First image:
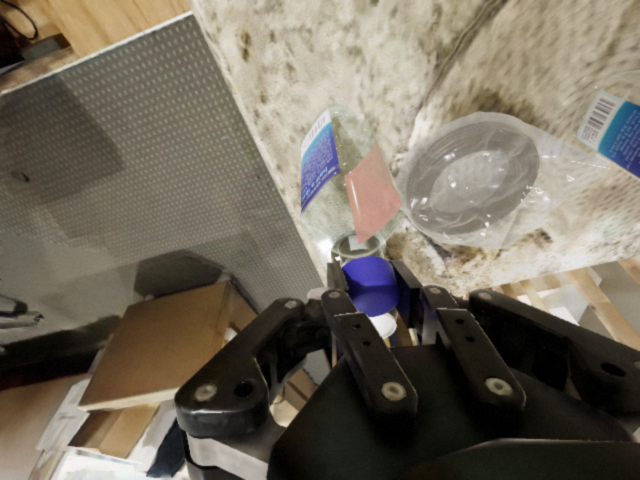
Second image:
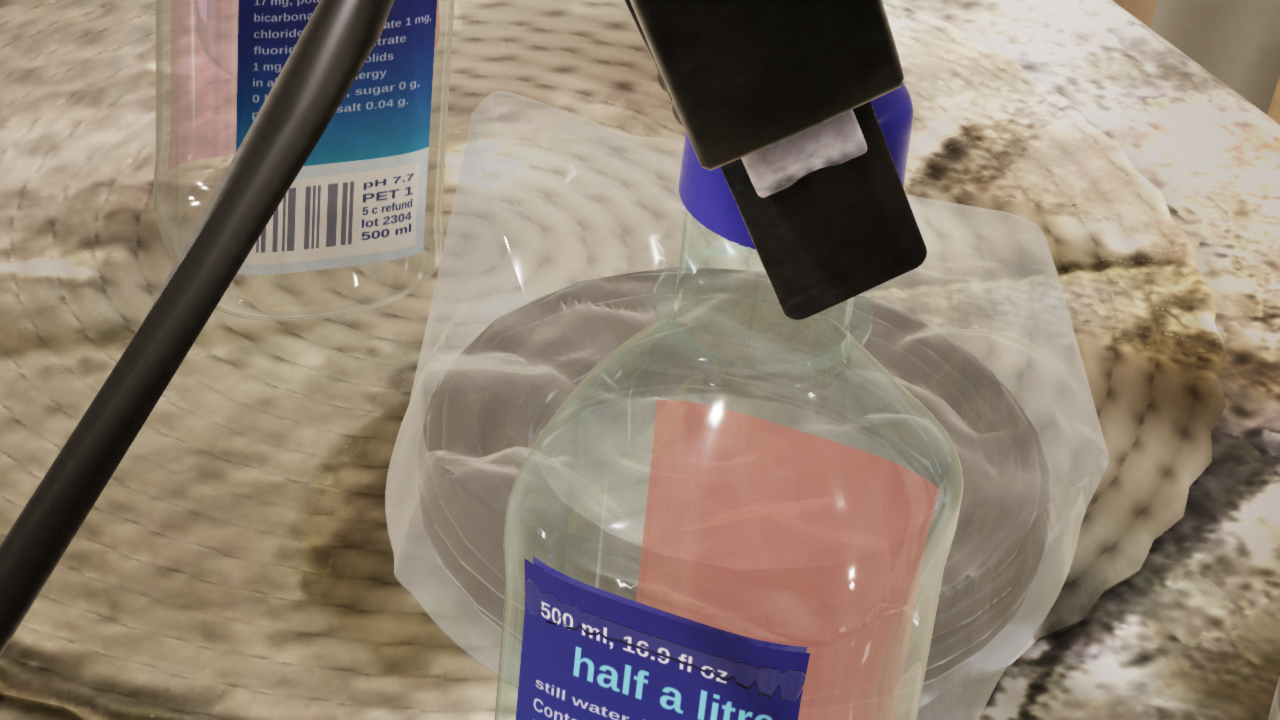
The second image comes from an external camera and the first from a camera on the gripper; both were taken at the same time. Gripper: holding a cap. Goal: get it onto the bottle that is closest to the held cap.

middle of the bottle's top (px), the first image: (363, 268)
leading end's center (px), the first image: (365, 274)
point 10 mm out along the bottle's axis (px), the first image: (366, 281)
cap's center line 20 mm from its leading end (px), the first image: (371, 304)
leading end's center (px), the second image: (788, 199)
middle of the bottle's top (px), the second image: (774, 222)
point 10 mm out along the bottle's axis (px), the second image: (781, 162)
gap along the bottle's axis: 0.33 cm
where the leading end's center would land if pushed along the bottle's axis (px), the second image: (785, 219)
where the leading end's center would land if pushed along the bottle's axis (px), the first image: (364, 270)
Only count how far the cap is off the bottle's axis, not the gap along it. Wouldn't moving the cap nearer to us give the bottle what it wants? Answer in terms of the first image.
Yes
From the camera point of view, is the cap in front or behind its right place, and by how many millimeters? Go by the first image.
Behind, 2.1 mm
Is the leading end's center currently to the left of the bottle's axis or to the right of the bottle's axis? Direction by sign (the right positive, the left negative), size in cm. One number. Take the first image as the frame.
0.02
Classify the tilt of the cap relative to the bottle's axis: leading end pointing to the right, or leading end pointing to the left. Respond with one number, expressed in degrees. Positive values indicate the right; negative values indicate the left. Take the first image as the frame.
-0.2
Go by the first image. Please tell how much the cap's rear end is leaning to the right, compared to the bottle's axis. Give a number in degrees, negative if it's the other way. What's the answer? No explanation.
0.2
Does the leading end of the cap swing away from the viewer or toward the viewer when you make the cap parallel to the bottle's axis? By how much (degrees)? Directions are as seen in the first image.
away, 1.0 degrees
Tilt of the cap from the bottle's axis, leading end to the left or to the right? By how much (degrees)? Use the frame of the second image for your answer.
left, 0.7 degrees
